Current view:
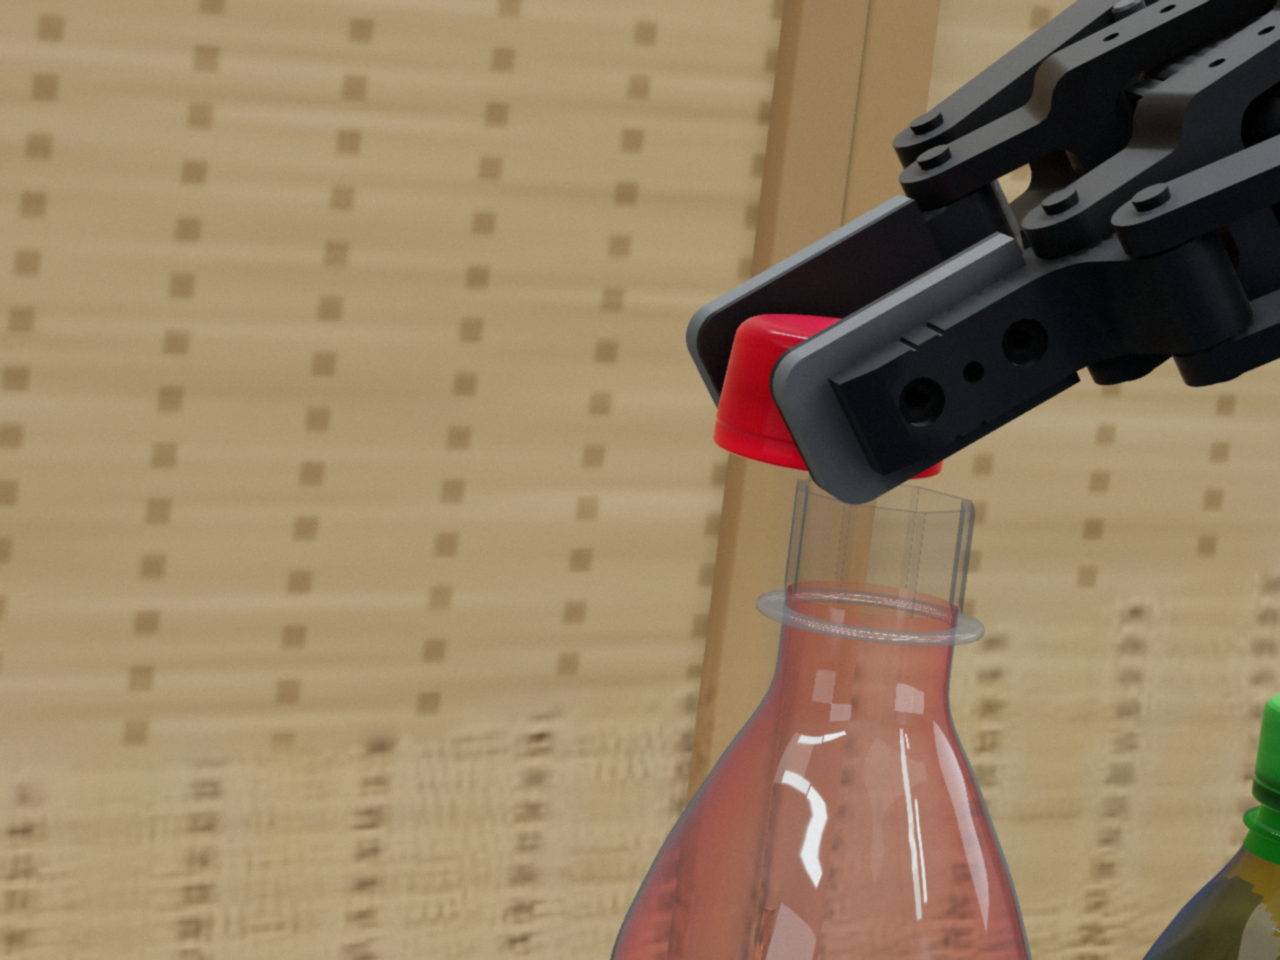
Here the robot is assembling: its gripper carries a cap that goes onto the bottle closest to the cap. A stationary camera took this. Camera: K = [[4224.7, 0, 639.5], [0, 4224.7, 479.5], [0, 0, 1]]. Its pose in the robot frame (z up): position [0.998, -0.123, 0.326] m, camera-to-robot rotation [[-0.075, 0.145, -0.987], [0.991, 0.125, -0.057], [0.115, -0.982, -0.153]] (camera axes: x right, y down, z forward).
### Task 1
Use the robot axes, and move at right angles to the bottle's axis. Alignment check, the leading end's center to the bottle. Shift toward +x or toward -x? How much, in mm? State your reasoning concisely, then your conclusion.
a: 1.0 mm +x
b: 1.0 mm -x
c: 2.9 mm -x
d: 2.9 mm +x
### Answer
Move to the right ≈ 8.6 mm, along [-0.01, 1.00, 0.00]
Move further from the camera ≈ 2.8 mm, along [-1.00, -0.01, 0.00]
x: 8.6 × -0.01 + 2.8 × -1.0 = -2.9 mm
So: c
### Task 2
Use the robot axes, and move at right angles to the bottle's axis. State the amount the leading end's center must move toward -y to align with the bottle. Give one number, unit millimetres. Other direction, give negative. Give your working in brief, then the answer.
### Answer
Move to the right ≈ 8.6 mm, along [-0.01, 1.00, 0.00]
Move further from the camera ≈ 2.8 mm, along [-1.00, -0.01, 0.00]
y: 8.6 × 1.0 + 2.8 × -0.01 = 8.6 mm
So: -8.6
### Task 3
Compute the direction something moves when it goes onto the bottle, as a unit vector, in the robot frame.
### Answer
[0.00, 0.00, -1.00]
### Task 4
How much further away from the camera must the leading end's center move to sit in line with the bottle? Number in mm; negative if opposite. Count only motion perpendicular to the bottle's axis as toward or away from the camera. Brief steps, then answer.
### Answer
Leading end at x=827, y=457, bottle at x=885, y=495
Gap along the axis ≈ 4.8 mm
Pushed straight on, it lands at x=822, y=490
Its miss has a component of 3.1 px nearer to the camera
Scale that way ≈ 1.09 px/mm
Offset = 3.1 / 1.09 = 2.8 mm
So: 2.8
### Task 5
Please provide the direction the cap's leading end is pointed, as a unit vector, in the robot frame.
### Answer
[-0.01, -0.01, -1.00]
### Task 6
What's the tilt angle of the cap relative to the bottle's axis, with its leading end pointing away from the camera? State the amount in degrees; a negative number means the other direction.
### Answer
1
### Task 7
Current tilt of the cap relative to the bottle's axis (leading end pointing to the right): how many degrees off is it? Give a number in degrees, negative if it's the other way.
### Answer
-1
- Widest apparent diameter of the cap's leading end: 231 px
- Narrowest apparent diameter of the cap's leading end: 35 px
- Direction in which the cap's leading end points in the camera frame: [-0.13, 0.98, 0.16]
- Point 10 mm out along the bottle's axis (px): x=894, y=424
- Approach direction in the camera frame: [-0.11, 0.98, 0.15]
